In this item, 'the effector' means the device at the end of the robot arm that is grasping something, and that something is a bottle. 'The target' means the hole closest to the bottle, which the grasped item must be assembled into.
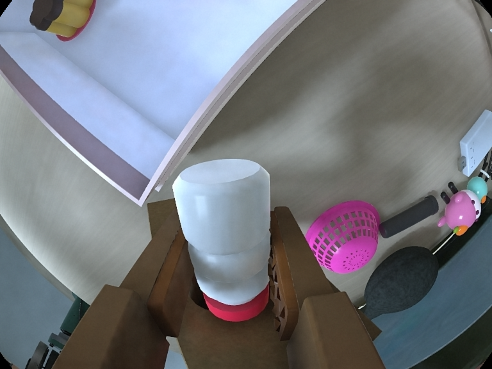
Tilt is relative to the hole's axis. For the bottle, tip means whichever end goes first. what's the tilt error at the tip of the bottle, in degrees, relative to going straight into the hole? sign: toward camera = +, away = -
+5.7°
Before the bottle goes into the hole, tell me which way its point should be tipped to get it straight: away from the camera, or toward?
Away
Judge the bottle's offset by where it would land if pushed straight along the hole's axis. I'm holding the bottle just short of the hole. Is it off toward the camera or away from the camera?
It's off toward the camera.
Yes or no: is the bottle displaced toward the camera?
Yes
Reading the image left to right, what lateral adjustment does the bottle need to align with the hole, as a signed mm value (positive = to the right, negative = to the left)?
-6 mm
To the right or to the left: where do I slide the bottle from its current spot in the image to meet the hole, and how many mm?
To the left, 6 mm
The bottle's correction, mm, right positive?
-6 mm
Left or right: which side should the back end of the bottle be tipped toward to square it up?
Right
